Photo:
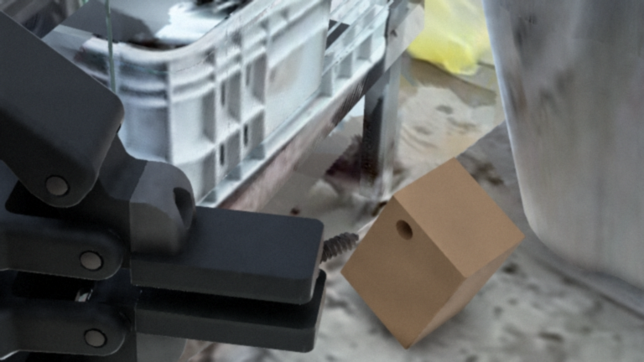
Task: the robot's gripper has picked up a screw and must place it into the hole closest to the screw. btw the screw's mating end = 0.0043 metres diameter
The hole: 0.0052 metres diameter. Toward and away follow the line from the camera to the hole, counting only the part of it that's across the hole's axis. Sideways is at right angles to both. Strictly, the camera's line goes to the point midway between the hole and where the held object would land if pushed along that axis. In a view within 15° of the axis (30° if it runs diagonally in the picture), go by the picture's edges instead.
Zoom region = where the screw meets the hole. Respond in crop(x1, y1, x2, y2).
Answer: crop(300, 130, 470, 300)
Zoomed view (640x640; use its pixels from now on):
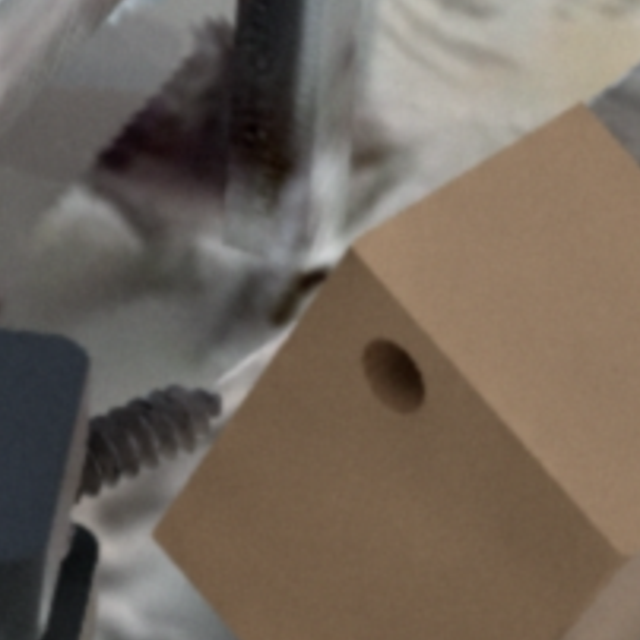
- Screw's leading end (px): (217, 401)
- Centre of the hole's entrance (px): (393, 376)
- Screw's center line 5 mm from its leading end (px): (150, 431)
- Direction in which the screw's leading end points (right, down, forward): [0.79, -0.33, 0.51]
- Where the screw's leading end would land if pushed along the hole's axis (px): (430, 269)
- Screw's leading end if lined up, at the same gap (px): (183, 510)
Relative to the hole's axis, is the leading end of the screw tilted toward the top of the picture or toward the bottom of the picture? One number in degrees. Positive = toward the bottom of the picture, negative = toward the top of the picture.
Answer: +7
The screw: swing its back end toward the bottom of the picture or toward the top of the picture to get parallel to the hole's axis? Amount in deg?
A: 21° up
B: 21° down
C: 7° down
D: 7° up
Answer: C
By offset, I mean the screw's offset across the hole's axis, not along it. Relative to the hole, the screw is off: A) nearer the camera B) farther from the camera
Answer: A
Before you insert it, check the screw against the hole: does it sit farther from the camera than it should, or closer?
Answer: Closer
